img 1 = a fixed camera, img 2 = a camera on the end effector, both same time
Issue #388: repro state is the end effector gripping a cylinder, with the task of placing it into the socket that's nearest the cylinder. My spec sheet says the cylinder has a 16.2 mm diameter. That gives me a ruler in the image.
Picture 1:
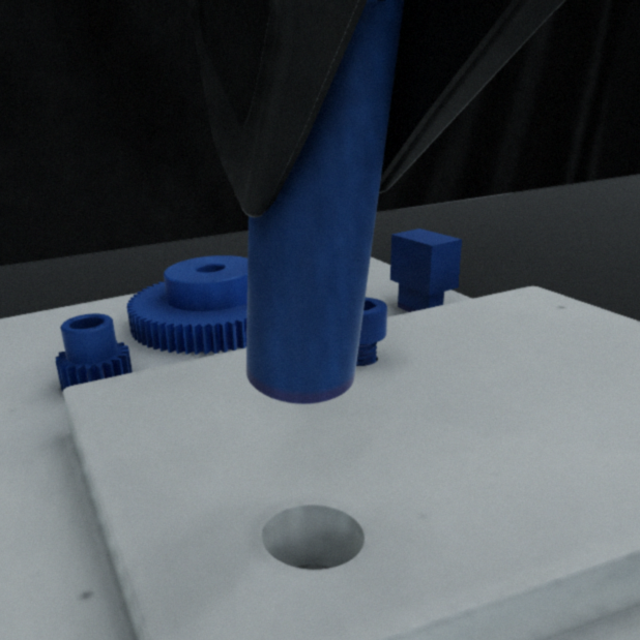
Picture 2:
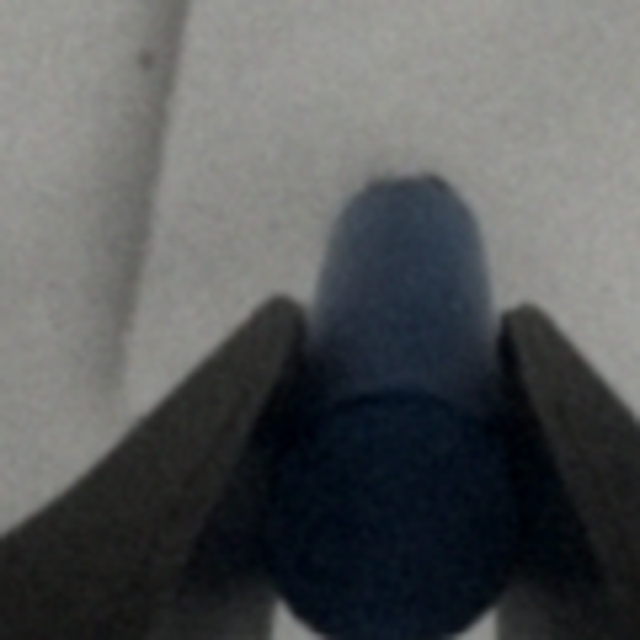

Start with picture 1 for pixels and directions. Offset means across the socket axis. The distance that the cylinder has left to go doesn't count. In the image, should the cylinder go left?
No

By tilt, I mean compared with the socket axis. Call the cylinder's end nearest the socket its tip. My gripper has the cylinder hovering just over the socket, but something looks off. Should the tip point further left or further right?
Further right.

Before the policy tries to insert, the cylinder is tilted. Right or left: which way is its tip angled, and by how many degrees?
Left, 5 degrees

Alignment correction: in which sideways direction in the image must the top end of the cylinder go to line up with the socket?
Left

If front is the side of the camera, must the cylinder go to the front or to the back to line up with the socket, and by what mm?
To the front, 1.7 mm.

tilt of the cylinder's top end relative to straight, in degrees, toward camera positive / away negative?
+9°

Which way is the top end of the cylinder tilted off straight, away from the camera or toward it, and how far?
Toward the camera, 9 degrees

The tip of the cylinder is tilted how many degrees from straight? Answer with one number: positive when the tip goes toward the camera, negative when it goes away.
-9°
